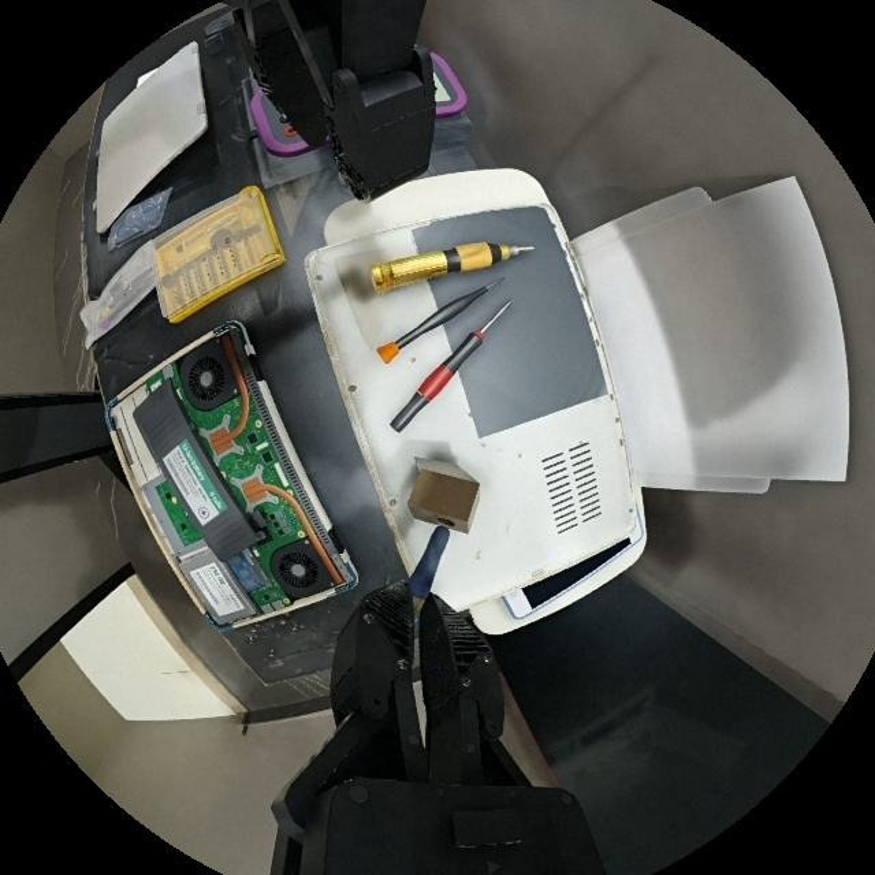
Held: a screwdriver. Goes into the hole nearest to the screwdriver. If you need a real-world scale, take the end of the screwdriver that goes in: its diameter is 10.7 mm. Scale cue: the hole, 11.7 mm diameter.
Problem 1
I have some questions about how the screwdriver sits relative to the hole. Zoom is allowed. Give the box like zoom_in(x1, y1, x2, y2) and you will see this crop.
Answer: zoom_in(380, 480, 520, 620)
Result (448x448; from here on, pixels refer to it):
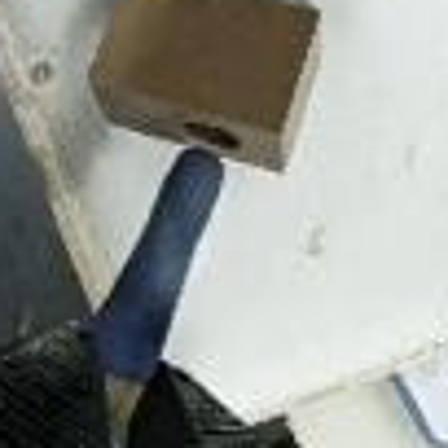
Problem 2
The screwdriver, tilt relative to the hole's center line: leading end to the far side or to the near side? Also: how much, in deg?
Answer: Near side, 9 degrees
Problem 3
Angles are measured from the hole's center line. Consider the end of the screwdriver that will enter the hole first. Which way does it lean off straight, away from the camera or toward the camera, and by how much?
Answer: Toward the camera, 9°
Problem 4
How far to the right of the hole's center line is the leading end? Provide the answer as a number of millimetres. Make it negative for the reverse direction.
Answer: 0
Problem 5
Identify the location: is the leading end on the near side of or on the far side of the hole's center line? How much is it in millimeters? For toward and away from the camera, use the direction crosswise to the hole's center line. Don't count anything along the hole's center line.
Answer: Can't tell exactly from this view: probably between 17 mm to the near side and 4 mm to the near side. A closer look or another angle would help.
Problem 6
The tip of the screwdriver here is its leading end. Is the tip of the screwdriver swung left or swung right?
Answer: It's swung right.
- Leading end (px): [207, 151]
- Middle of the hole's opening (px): [212, 135]
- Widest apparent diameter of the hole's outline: 62 px
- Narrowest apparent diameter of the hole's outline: 18 px
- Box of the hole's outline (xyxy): [182, 122, 241, 148]
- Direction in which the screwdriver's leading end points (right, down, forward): [0.39, -0.85, 0.36]
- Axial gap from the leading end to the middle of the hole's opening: 6 mm
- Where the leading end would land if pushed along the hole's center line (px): [217, 123]
